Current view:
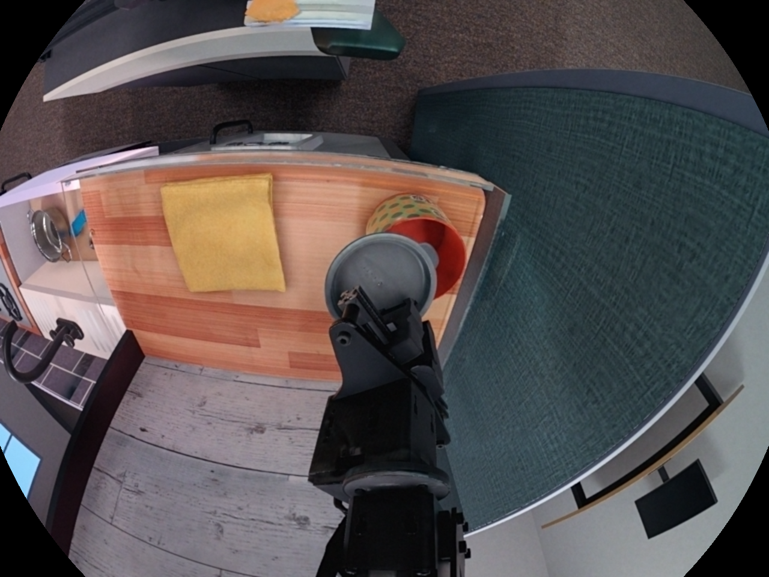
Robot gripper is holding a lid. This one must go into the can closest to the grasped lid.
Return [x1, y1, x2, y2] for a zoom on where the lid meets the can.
[220, 140, 480, 400]
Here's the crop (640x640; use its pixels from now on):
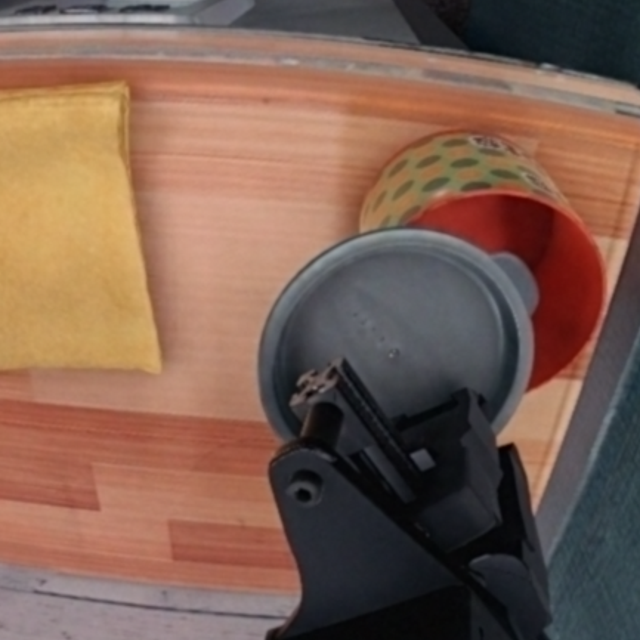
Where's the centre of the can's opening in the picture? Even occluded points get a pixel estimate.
[488, 306]
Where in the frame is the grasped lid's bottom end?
[394, 357]
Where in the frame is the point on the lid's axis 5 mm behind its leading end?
[399, 365]
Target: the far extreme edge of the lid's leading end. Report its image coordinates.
[422, 451]
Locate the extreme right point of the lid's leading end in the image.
[503, 323]
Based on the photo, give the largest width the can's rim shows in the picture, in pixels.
237
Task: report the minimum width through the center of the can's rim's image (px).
202
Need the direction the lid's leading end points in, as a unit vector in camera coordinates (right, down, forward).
[-0.23, -0.40, 0.89]
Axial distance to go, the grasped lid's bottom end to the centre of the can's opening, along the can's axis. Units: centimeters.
1.46 cm
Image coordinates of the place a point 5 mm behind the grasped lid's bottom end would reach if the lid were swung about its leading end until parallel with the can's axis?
[396, 369]
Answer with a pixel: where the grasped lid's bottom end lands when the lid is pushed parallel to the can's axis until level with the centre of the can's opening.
[391, 325]
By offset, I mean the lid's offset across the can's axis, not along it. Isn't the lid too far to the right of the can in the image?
No
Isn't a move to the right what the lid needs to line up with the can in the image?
Yes
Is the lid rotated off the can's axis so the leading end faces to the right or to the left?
Left
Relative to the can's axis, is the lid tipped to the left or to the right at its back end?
Right
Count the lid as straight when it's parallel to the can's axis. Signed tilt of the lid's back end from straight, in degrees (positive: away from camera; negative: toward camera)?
-8°
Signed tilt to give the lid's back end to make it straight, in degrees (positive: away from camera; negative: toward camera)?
+8°
